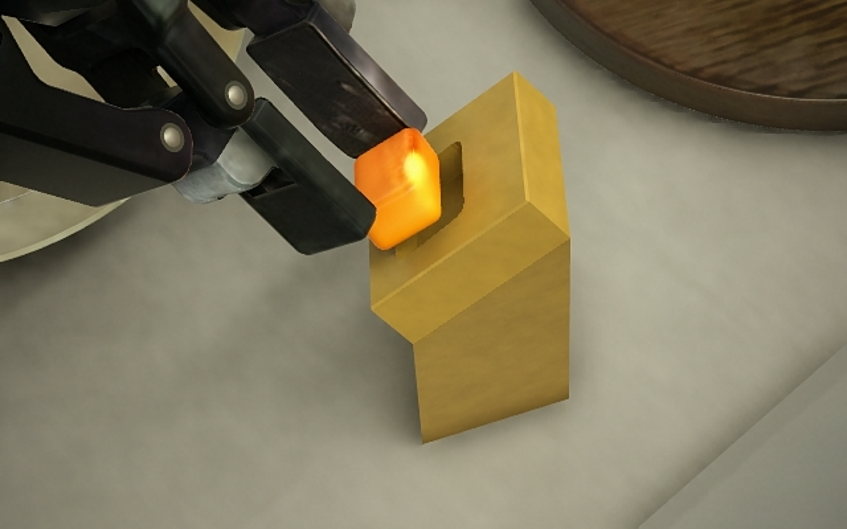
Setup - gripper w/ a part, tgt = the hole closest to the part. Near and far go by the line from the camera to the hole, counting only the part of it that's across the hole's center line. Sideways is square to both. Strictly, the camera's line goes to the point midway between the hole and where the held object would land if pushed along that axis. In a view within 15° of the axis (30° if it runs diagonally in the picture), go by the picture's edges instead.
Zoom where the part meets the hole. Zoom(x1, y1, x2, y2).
zoom(290, 90, 560, 360)
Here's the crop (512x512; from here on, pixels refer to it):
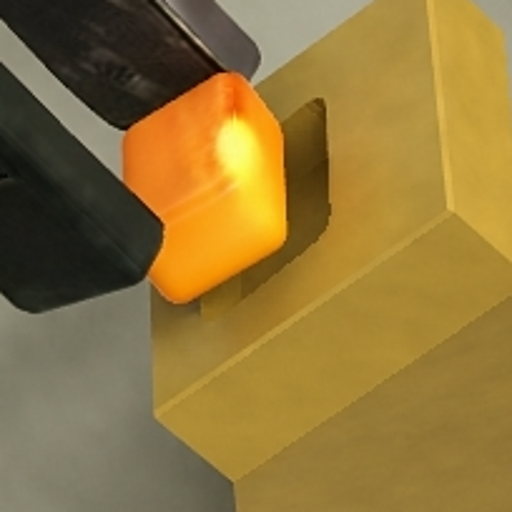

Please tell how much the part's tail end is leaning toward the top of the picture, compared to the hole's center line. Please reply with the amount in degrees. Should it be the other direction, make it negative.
+8

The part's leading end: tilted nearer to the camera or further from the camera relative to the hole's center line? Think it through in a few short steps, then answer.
Leading end at x=234, y=222
10 mm back along its center line: x=186, y=165
If it were straight, that would be at x=174, y=171
The difference has a component of 4.0 px nearer to the camera
At about 4.35 px/mm, that's 4.0 / 4.35 = 0.9 mm
Its tail end leans asin(0.9 / 10) = 5° that way, so its leading end points further from the camera
Answer: Further

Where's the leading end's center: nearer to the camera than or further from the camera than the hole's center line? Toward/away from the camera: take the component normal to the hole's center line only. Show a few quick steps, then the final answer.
Leading end at x=234, y=222, hole at x=263, y=209
Gap along the axis ≈ 3.1 mm
Pushed straight in, it lands at x=252, y=238
Its miss has a component of 10.6 px nearer to the camera
Scale that way ≈ 4.42 px/mm
Offset = 10.6 / 4.42 = 2.4 mm
Answer: Nearer

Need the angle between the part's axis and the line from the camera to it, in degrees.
55
